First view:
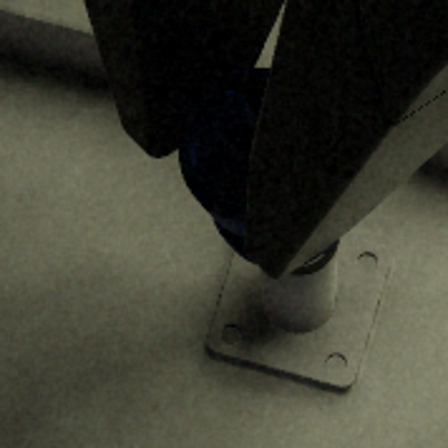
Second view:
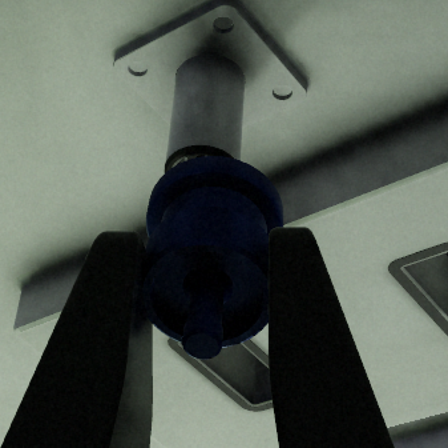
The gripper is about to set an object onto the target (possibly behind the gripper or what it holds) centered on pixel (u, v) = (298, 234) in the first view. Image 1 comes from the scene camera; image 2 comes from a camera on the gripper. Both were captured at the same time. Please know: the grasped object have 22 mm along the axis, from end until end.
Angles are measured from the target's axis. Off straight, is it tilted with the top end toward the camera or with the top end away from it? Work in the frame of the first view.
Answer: Top toward
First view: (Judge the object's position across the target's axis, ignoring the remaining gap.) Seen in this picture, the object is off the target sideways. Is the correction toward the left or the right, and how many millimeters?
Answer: Toward the right, 1 mm
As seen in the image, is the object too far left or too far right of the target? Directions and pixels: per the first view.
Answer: Too far left
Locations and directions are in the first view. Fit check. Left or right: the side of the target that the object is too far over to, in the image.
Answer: Left
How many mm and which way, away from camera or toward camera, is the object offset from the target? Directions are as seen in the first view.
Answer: 1 mm away from the camera.
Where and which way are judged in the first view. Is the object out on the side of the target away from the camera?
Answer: Yes
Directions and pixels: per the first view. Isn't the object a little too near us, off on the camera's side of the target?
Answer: No
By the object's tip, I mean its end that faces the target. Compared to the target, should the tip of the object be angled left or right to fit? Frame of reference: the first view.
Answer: Left.
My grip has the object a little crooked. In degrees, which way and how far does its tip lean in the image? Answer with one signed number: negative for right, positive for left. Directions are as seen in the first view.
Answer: -12°
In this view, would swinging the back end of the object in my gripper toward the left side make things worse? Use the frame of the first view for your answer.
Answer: Yes
